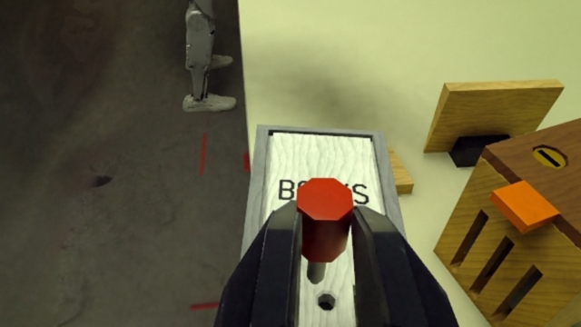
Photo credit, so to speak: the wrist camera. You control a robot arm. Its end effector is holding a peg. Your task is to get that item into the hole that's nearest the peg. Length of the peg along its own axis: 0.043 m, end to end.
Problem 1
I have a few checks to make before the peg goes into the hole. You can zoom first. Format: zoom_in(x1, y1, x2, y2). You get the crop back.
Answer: zoom_in(230, 197, 360, 327)
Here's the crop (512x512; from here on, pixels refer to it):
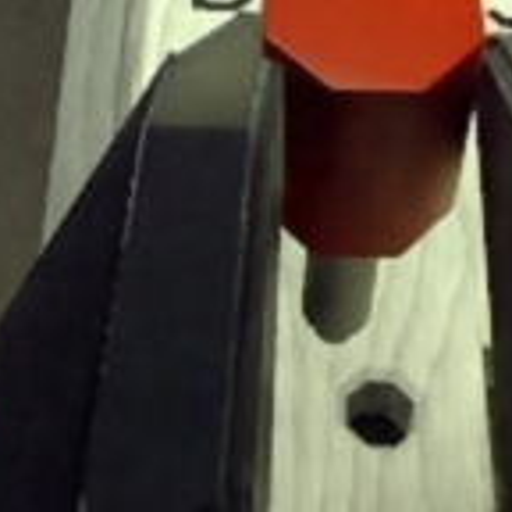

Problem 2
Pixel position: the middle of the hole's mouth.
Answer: [381, 408]

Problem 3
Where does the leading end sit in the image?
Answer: [333, 329]

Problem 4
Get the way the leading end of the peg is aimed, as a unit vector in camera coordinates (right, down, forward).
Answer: [-0.02, 0.71, 0.70]

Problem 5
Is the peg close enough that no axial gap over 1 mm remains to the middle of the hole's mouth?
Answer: no

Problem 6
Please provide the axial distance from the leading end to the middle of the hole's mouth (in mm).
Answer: 30 mm

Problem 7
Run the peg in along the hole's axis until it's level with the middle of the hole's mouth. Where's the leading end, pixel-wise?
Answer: [305, 489]

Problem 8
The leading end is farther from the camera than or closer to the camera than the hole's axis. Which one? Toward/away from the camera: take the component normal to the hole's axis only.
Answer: closer

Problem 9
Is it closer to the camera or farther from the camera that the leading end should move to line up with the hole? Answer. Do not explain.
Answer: farther

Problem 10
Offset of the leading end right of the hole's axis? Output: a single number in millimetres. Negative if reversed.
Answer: -6

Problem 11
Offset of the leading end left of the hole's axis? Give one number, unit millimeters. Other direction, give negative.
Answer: 6

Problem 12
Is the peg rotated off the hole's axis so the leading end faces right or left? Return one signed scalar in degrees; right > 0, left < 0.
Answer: 1.5

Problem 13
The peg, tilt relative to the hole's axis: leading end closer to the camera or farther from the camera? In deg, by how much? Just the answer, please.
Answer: farther, 0.9°
